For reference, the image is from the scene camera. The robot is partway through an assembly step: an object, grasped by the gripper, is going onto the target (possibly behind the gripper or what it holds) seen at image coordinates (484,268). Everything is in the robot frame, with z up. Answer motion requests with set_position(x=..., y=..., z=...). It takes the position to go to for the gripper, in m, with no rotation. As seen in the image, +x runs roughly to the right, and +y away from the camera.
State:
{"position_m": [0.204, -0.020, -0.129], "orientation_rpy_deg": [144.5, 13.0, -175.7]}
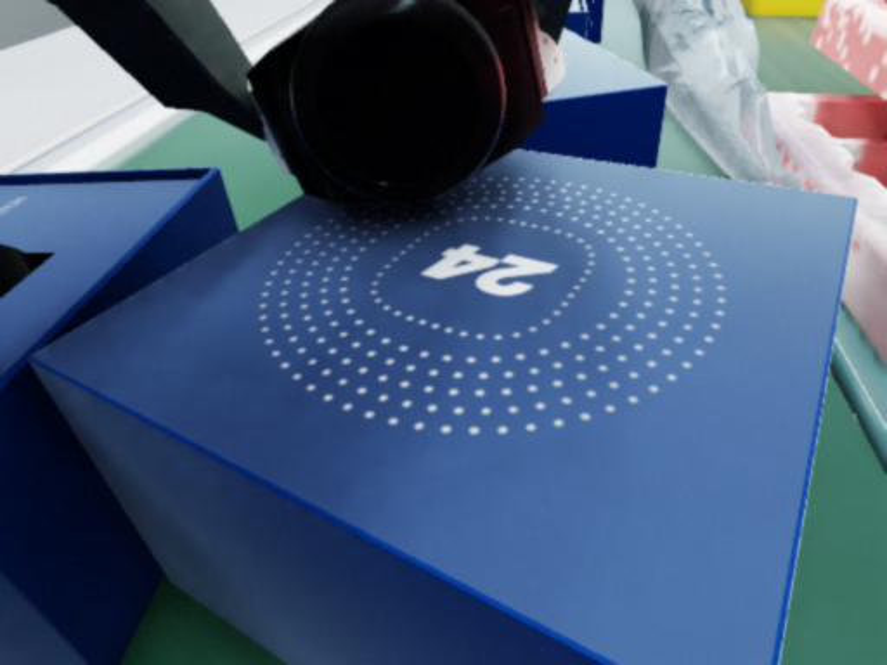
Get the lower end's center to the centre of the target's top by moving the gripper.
set_position(x=0.216, y=-0.041, z=-0.136)
